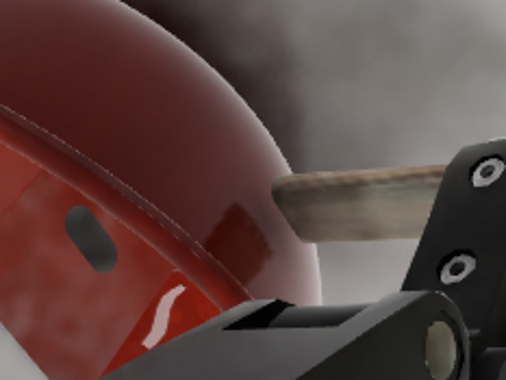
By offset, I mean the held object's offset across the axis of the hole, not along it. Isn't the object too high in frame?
Yes
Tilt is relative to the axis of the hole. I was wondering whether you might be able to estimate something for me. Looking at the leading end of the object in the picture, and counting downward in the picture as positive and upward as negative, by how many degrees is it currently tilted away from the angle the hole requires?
-3°
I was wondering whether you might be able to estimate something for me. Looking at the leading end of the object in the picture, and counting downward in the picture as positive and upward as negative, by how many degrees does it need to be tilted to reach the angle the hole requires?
+3°
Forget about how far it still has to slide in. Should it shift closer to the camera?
Yes
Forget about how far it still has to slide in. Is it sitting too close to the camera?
No
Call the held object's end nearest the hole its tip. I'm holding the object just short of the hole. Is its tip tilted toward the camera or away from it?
Away from the camera.
